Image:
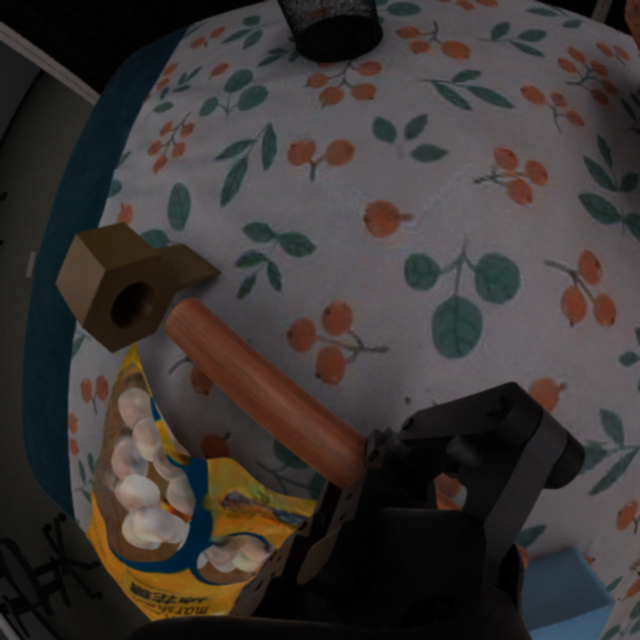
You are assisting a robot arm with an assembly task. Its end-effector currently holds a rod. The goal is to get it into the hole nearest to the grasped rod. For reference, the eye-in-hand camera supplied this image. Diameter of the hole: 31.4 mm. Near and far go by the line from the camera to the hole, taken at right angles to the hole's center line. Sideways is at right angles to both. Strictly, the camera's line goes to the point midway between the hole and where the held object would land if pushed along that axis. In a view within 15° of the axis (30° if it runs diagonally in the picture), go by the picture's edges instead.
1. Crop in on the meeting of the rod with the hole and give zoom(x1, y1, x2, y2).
zoom(60, 180, 330, 450)
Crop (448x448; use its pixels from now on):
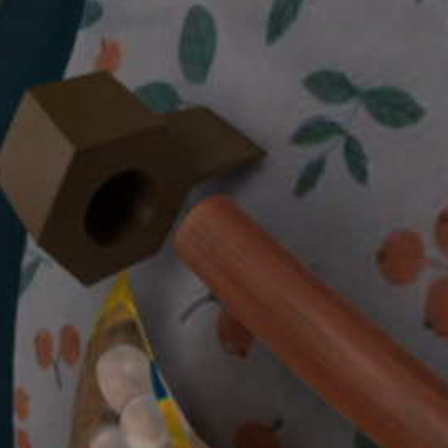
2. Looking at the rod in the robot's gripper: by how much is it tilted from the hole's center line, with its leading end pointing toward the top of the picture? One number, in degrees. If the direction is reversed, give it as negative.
1
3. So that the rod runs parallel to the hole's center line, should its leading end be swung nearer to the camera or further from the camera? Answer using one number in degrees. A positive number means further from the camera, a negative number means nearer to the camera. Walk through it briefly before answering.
Leading end at (203, 225)
50 mm back along its center line: (313, 327)
If it were straight, that would be at (310, 320)
The difference has a component of 7.6 px further from the camera
At about 1.17 px/mm, that's 7.6 / 1.17 = 6.5 mm
Its back end leans asin(6.5 / 50) = 7° that way, so its leading end points nearer to the camera
Answer: 7
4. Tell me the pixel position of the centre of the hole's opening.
(122, 209)
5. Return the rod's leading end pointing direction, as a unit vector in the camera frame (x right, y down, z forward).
[-0.78, -0.61, 0.15]
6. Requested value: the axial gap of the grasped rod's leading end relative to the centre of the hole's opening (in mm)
30.3 mm
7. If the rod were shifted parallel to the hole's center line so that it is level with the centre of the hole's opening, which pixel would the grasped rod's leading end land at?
(154, 179)
